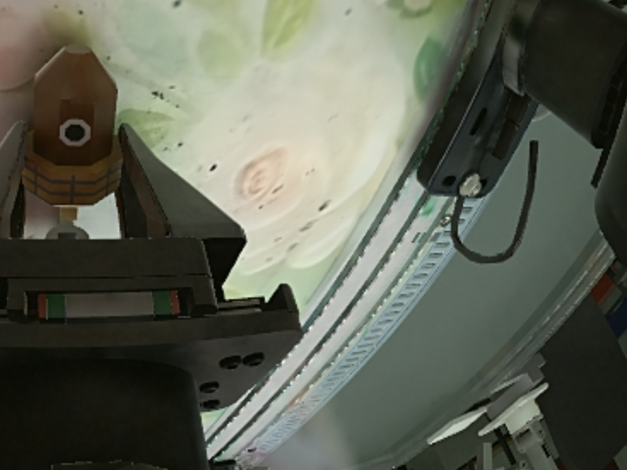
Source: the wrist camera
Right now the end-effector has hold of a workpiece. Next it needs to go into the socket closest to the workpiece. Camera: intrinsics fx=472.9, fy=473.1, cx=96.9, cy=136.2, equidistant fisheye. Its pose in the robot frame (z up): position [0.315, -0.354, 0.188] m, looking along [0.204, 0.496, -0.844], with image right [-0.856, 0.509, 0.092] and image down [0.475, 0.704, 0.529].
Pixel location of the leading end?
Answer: [68, 214]
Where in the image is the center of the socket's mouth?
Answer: [67, 239]
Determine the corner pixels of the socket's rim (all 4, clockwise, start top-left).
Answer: [57, 233], [76, 232], [77, 246], [58, 246]
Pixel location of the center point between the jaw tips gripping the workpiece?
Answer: [70, 137]
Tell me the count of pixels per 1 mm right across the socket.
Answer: 2.5
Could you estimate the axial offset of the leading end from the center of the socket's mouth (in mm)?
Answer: 9 mm
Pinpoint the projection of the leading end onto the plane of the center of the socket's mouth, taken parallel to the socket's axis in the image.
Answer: [67, 230]
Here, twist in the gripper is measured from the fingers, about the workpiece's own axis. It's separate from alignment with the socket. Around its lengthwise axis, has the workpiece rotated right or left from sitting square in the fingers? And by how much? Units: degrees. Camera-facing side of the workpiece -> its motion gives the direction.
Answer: Unclear from this view: probably between 16° left and 18° right. A closer look or another angle would help.
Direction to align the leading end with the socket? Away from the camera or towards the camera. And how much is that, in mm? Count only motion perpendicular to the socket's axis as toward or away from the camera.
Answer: Towards, 6 mm
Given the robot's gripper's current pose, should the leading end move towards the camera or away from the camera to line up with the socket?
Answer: Towards
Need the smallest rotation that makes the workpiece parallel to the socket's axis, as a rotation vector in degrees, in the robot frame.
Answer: [-2, 1, 1]
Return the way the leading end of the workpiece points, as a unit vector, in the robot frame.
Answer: [0.58, 0.82, 0.03]
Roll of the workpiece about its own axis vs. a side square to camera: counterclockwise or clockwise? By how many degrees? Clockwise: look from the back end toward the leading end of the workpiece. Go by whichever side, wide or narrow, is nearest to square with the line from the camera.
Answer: Unclear from this view: somewhere between 14° clockwise and 20° counterclockwise. I'd look again from closer, or from another side.
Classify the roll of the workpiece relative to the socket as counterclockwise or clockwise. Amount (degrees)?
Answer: Can't tell exactly from this view: somewhere between 11° clockwise and 23° counterclockwise. I'd look again from closer, or from another side.
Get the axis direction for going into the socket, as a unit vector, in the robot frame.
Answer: [0.57, 0.82, 0.00]
